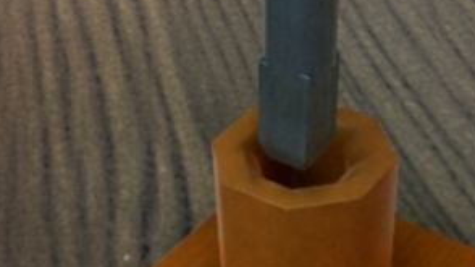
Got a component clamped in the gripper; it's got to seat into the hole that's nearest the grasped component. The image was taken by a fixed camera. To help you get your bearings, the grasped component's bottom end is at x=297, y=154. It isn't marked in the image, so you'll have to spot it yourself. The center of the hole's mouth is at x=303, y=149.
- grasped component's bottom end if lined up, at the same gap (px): x=303, y=131
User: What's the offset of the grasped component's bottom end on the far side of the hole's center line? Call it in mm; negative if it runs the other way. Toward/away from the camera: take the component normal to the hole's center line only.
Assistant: -6
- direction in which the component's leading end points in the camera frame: [0.00, 0.77, 0.64]
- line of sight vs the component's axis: 54 degrees
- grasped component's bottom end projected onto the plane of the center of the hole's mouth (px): x=297, y=172
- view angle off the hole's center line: 54 degrees
